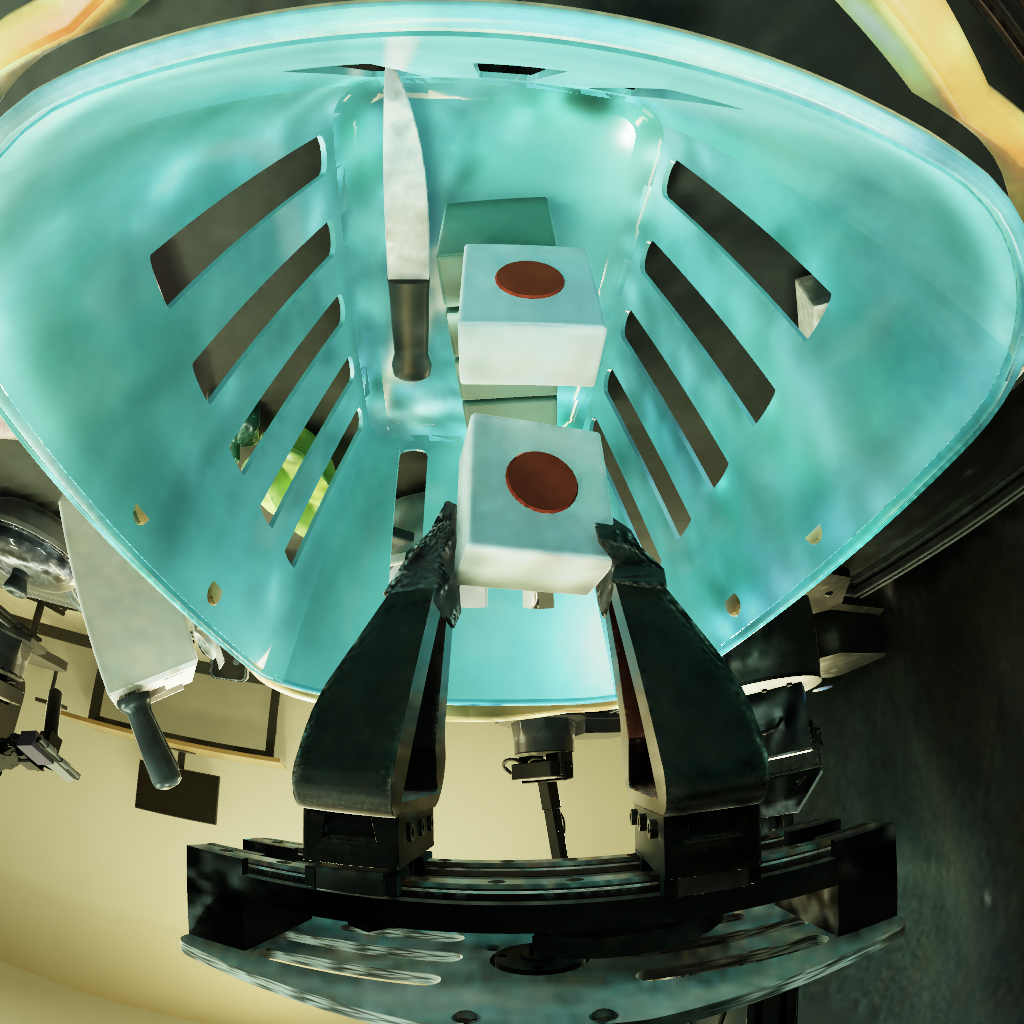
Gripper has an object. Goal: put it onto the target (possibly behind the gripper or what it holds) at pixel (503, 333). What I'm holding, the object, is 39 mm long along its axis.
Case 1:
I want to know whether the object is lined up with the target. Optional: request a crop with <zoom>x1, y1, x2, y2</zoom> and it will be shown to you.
<zoom>280, 200, 700, 620</zoom>
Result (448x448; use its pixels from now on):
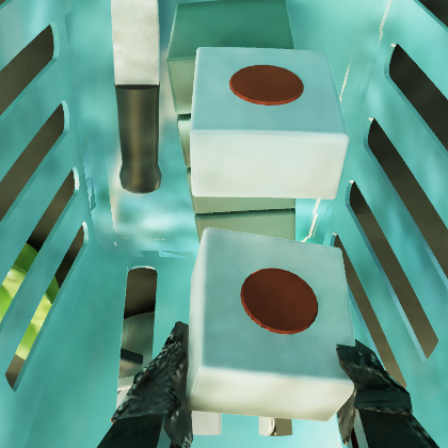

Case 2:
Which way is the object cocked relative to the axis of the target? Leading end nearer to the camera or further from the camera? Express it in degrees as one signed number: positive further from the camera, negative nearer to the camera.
+1

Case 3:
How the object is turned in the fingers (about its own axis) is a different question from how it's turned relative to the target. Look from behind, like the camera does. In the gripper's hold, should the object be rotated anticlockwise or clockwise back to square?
It should be rotated anticlockwise by 18 degrees.

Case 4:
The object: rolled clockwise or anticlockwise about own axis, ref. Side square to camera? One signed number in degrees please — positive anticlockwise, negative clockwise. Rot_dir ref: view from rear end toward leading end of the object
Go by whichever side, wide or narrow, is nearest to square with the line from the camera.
-17

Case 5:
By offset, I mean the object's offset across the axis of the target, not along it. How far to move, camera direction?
3.6 mm toward the camera.

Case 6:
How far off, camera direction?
3.6 mm too far from the camera.

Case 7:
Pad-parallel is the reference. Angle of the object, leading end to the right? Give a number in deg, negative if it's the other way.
0

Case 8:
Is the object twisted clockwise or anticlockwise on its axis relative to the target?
Clockwise

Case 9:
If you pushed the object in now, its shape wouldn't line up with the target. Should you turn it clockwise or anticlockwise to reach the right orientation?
Turn it anticlockwise.

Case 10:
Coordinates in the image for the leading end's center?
(264, 261)

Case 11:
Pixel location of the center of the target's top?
(238, 141)

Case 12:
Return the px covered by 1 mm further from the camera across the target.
2.5

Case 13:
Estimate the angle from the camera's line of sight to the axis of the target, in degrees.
38

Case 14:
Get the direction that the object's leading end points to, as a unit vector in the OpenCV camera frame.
[-0.02, -0.84, 0.54]

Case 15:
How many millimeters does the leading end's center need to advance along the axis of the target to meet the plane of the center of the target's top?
45.1 mm

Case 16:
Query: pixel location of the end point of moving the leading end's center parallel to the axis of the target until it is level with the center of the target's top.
(258, 150)

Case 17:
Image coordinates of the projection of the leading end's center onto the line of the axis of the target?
(240, 253)
